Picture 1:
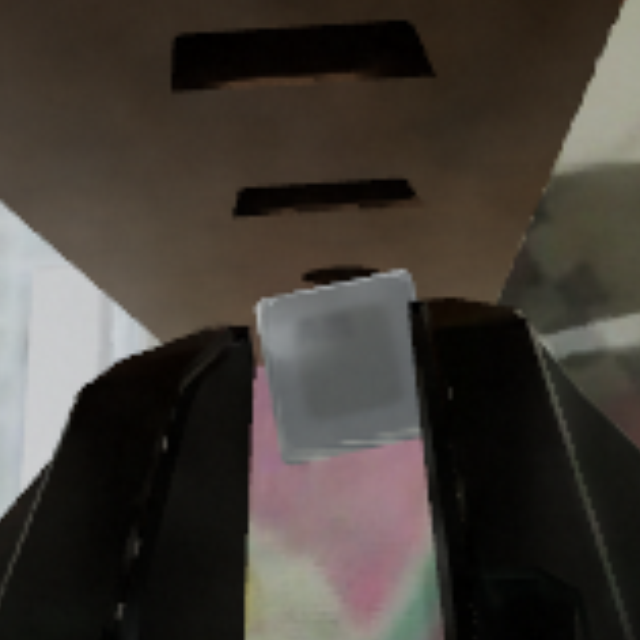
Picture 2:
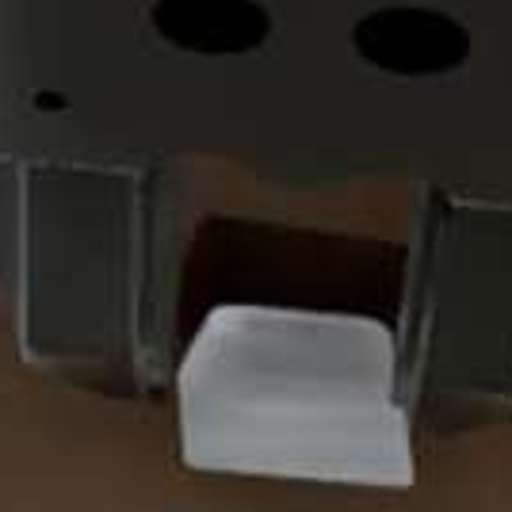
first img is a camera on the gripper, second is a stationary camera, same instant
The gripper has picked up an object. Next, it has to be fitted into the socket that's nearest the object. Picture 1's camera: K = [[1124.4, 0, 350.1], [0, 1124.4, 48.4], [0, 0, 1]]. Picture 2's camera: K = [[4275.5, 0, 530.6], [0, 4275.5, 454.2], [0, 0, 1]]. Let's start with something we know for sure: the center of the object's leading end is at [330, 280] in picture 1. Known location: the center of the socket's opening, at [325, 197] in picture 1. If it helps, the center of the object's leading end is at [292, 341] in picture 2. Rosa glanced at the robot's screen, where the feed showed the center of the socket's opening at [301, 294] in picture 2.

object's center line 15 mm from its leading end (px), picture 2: [305, 432]
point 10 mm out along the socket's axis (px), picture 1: [329, 296]
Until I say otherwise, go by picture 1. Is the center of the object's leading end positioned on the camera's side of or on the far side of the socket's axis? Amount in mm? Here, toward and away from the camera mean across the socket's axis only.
far side, 0.6 mm
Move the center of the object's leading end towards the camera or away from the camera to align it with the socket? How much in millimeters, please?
towards, 0.6 mm
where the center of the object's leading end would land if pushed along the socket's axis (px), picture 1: [326, 199]
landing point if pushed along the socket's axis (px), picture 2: [301, 303]
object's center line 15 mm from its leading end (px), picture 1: [361, 436]
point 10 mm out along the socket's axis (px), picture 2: [290, 341]
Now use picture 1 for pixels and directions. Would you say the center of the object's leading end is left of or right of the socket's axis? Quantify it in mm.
right, 0.1 mm
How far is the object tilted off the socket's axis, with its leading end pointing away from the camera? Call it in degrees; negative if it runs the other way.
-3
